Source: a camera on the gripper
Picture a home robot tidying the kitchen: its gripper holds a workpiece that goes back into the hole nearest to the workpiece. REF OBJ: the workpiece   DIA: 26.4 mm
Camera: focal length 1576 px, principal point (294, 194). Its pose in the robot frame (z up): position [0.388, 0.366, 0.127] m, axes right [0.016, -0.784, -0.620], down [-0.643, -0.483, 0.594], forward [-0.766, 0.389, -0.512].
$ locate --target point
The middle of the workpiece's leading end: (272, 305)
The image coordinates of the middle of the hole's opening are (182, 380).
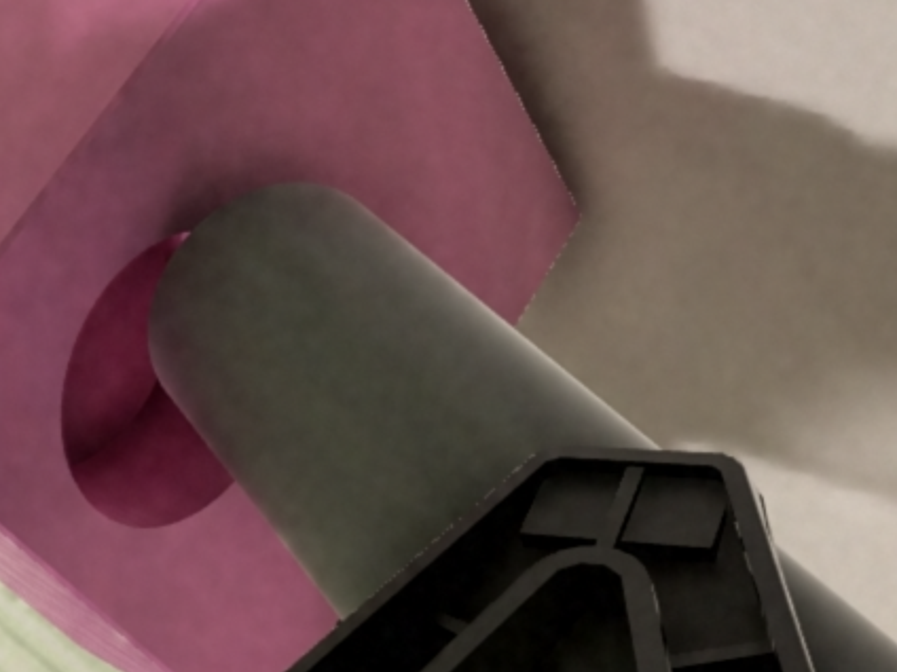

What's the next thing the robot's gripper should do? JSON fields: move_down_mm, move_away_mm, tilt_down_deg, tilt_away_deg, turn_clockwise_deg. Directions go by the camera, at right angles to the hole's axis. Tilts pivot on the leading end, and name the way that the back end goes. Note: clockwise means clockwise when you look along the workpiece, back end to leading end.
{"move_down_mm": 9.8, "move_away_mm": -1.9, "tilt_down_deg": -17, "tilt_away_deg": 14, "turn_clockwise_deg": 0}
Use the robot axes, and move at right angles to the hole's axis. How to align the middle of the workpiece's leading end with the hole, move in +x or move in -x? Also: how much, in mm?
-x, 4 mm
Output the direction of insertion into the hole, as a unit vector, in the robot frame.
[-0.41, 0.91, 0.00]
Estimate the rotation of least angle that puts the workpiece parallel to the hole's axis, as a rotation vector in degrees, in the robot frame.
[20, 9, -1]
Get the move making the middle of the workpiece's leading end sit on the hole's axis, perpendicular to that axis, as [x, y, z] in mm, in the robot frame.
[-3.8, -1.7, 9.1]
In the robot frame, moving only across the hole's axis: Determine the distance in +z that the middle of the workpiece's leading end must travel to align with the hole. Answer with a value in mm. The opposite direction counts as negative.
+9
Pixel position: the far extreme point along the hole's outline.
(276, 409)
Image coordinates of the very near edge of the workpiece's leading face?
(168, 256)
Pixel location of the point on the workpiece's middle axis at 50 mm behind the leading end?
(569, 611)
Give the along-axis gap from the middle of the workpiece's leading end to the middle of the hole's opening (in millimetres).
6 mm
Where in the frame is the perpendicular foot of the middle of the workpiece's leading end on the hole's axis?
(227, 397)
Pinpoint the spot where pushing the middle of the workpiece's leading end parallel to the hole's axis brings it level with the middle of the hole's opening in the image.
(227, 291)
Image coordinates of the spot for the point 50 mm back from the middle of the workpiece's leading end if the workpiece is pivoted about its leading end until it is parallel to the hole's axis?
(739, 454)
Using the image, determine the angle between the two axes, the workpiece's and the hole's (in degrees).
22°
